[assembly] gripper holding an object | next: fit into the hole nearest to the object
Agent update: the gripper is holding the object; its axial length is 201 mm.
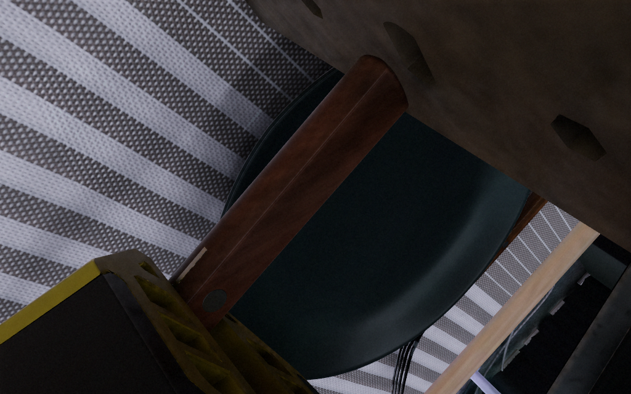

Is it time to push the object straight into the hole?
No. Swing the object's tail end 4.5° toward the top of the picture and 5.9° further from the camera, pivoting on its leading end. Shift the object 7.9 mm nearer to the camera. Then guide it straight in.
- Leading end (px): [391, 74]
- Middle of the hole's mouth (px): [409, 54]
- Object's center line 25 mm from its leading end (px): [319, 157]
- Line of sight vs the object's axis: 68.7°
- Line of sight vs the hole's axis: 71.7°
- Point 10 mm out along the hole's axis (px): [376, 87]
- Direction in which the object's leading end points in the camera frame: [0.64, -0.76, 0.11]
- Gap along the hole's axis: 3.7 mm
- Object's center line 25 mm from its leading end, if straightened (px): [312, 152]
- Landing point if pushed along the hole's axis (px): [402, 63]
